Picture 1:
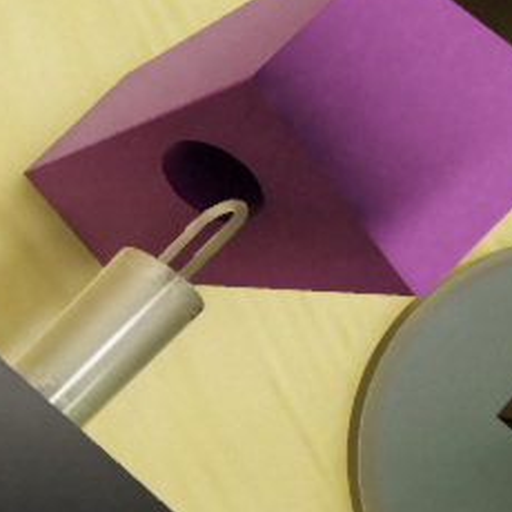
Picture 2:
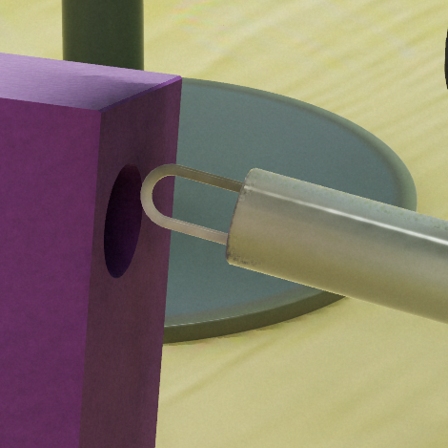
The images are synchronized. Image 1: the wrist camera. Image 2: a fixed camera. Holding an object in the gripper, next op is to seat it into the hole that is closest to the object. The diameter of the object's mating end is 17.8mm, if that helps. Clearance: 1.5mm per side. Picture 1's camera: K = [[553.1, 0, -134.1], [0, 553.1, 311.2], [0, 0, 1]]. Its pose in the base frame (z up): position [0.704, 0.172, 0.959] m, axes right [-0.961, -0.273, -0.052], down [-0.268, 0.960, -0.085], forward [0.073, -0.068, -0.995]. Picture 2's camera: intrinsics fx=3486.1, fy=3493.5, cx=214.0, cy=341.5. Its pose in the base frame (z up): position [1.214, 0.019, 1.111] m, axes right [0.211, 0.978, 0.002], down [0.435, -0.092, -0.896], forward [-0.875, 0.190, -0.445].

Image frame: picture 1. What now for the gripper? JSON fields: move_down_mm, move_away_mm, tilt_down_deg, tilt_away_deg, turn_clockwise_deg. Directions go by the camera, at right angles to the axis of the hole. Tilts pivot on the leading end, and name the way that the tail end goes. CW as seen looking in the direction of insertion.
{"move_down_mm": -5.9, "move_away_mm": 3.4, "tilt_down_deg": -2, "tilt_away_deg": -10, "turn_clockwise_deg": 0}

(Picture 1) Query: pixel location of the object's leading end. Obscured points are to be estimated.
x=238, y=201

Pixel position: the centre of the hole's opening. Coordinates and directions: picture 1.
x=209, y=183

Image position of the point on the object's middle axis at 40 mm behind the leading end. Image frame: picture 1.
x=82, y=360

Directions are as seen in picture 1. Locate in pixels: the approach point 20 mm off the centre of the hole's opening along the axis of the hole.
x=135, y=255

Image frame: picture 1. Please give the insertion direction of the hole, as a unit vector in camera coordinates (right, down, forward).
[0.72, -0.69, 0.02]

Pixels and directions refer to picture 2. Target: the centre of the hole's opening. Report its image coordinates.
x=123, y=220

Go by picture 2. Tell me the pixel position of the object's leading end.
x=141, y=187

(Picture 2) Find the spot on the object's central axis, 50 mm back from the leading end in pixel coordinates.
x=408, y=261

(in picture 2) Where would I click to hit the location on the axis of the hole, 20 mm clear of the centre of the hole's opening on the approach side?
x=229, y=235

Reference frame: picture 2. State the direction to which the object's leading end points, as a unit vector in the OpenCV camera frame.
[-0.95, -0.27, 0.14]

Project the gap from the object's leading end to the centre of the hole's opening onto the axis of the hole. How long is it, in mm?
1.6 mm

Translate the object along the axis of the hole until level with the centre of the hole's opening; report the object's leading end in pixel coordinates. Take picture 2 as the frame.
x=132, y=186

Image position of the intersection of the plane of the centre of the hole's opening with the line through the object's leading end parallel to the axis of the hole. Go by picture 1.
x=244, y=195
